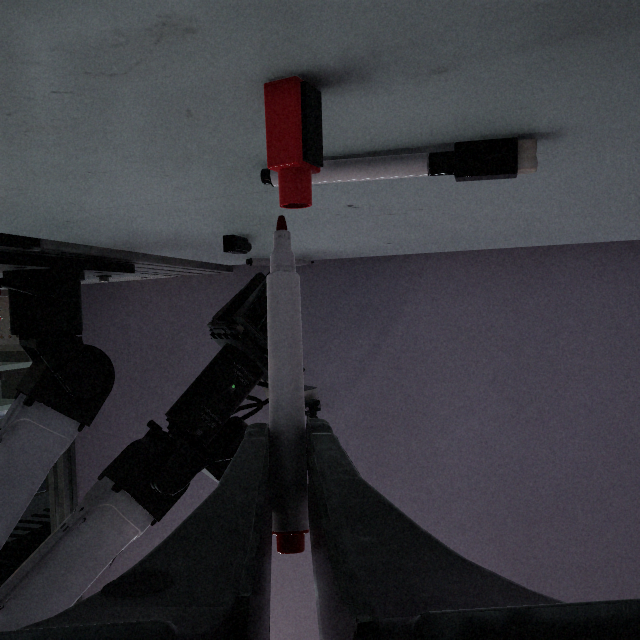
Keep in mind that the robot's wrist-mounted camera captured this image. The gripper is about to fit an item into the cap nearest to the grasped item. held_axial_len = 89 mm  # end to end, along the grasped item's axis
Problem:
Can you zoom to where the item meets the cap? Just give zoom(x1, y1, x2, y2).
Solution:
zoom(200, 170, 340, 310)
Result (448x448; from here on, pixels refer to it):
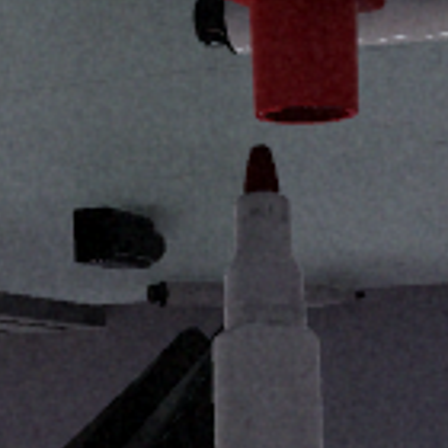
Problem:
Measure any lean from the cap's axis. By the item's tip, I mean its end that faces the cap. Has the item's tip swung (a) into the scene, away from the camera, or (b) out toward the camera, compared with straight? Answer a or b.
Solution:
a
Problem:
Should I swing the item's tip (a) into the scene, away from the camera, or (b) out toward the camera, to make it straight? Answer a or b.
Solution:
b
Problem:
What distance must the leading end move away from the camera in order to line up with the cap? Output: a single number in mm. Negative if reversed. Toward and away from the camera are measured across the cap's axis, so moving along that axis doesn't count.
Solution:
-1.7
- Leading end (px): (260, 147)
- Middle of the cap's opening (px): (306, 115)
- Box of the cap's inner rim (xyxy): [264, 107, 348, 122]
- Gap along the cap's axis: 2.4 mm
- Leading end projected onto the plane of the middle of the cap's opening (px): (259, 120)
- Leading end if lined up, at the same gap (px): (307, 143)
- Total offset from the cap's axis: 4.5 mm
